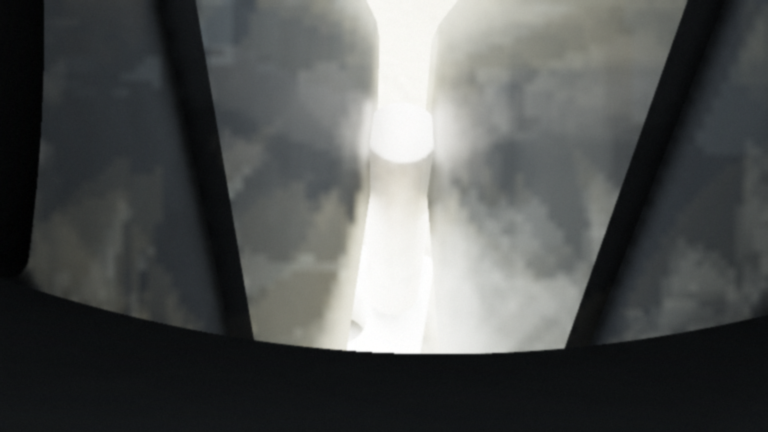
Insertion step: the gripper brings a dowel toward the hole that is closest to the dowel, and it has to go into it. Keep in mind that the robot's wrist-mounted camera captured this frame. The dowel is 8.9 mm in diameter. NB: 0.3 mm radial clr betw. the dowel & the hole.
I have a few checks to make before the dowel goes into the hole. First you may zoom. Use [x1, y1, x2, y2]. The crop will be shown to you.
[250, 152, 530, 432]
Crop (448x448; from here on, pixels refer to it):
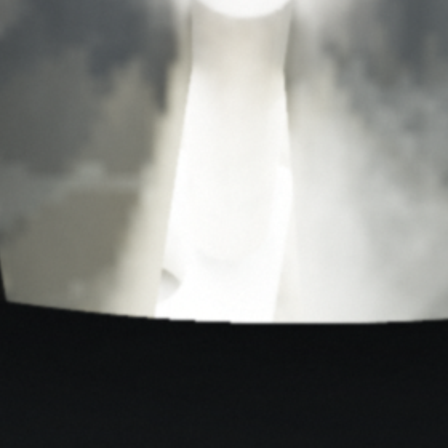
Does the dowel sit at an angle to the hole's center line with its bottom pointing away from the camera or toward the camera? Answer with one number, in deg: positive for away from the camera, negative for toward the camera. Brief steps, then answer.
If it were straight, the dowel would be seen about 23° from end-on
It's seen about 23° from end-on
Its top leans 23 - 23 = 0°
=> 0
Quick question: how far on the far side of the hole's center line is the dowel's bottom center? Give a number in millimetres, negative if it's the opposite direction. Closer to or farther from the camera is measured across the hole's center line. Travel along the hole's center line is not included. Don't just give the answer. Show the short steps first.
Bottom at [228, 222], hole at [141, 260]
Gap along the axis ≈ 3.6 mm
Pushed straight in, it lands at [227, 235]
Its miss has a component of 23.9 px away from the camera
Scale that way ≈ 8.62 px/mm
Offset = 23.9 / 8.62 = 2.8 mm
=> 2.8
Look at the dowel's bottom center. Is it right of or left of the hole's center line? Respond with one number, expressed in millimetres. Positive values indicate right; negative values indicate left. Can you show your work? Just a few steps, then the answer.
Bottom at [228, 222], hole at [141, 260]
Gap along the axis ≈ 3.6 mm
Pushed straight in, it lands at [227, 235]
Its miss has a component of 86.5 px right
Scale that way ≈ 9.21 px/mm
Offset = 86.5 / 9.21 = 9.4 mm
=> 9.4
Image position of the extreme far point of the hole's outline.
[141, 216]
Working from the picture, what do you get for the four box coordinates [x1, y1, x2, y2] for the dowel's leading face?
[187, 185, 269, 261]
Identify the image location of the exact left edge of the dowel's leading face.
[187, 223]
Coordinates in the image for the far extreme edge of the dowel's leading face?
[227, 184]
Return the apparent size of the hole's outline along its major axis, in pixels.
95
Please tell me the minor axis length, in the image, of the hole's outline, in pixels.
89
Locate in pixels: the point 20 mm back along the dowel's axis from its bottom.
[233, 137]
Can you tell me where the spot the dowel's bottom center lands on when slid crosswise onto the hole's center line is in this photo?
[140, 248]
